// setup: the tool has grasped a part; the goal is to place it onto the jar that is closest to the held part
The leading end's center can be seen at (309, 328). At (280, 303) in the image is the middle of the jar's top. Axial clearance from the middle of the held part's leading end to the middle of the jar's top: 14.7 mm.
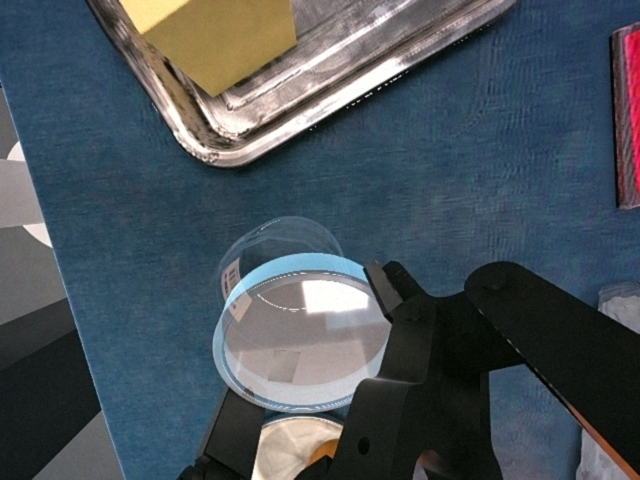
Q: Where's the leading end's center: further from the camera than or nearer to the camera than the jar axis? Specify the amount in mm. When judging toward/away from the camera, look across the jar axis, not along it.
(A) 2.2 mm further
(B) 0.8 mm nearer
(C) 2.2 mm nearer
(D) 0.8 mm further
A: A
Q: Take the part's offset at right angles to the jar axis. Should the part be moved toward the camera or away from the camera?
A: toward the camera
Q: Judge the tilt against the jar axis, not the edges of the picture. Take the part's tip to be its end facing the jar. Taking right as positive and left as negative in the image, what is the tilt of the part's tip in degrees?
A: -7°
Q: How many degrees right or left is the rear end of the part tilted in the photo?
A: 7° right.
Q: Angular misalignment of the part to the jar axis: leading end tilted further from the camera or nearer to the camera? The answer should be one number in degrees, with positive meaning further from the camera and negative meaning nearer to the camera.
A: -10
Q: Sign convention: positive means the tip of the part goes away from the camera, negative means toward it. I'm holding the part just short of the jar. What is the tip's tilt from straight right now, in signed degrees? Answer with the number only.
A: -10
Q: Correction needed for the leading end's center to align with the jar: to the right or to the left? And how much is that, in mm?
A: 17.7 mm left
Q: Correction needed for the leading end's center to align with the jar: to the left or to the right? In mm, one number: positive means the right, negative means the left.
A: -17.7
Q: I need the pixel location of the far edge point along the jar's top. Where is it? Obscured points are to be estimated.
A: (268, 362)
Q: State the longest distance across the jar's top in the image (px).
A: 137
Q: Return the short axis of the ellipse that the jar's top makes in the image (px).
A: 125
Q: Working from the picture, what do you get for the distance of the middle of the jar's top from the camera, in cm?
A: 13.5 cm
